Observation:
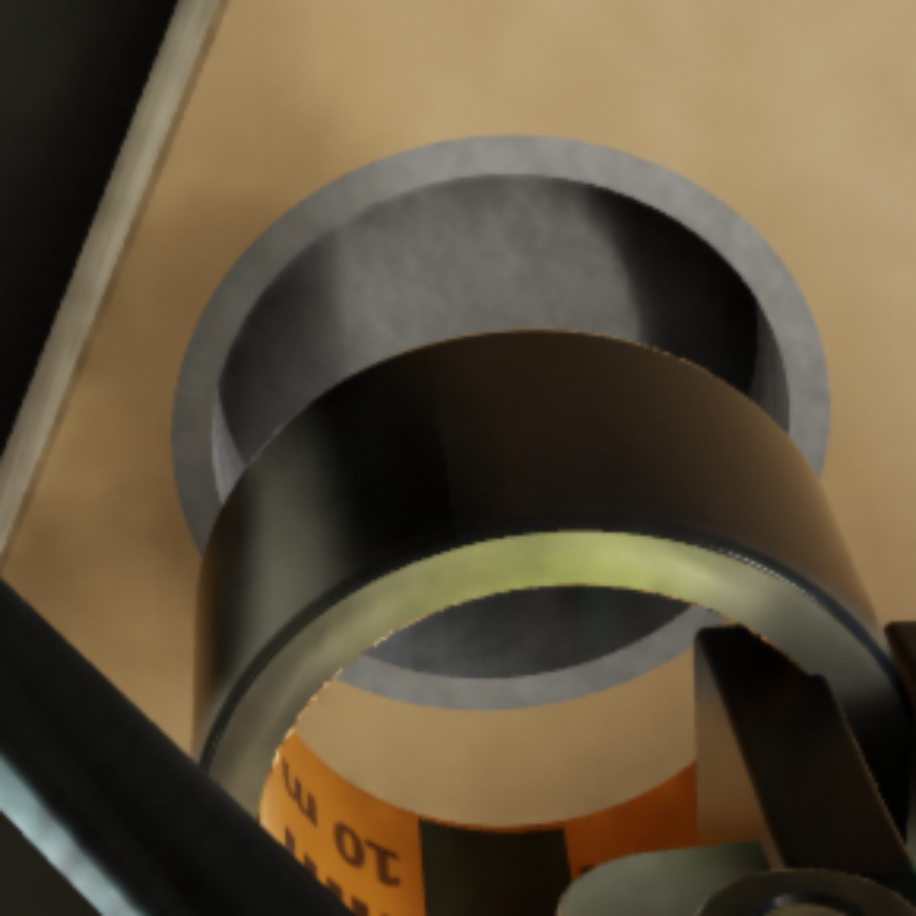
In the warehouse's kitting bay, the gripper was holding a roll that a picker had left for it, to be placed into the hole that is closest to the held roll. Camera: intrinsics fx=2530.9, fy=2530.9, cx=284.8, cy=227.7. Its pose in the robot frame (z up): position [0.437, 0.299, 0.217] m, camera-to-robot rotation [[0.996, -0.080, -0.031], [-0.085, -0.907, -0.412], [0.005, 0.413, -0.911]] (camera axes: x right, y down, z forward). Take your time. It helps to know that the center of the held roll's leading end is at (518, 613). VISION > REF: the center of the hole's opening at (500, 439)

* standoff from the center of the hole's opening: 32.2 mm
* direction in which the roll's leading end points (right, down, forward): [0.00, -0.42, 0.91]
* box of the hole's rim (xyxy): [213, 176, 789, 677]

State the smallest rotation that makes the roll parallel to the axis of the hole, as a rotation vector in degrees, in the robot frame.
[-1, 0, 0]

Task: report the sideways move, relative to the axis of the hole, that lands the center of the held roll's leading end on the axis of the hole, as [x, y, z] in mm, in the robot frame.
[1.2, -3.7, 0.0]

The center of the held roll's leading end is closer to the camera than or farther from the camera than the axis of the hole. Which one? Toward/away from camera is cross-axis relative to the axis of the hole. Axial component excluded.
closer

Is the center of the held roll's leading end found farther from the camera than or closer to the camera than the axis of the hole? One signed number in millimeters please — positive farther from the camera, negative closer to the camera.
-3.8
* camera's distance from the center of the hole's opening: 21.6 cm

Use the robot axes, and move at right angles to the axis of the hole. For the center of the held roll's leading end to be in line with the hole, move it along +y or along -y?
-y

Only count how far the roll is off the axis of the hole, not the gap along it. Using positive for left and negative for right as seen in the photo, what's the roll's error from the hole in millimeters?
+0.8 mm

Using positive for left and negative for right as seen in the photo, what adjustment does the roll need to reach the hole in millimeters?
-0.8 mm
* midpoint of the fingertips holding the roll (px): (837, 761)
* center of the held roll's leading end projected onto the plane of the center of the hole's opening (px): (484, 402)

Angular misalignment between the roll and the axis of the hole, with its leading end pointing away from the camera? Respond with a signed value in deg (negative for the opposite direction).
-0.5

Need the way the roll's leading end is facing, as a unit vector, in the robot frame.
[0.01, 0.01, -1.00]
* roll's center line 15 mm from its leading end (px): (536, 738)

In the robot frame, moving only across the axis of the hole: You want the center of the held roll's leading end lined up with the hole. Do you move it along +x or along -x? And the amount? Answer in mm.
1.2 mm +x
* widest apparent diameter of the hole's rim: 579 px
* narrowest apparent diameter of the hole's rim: 499 px
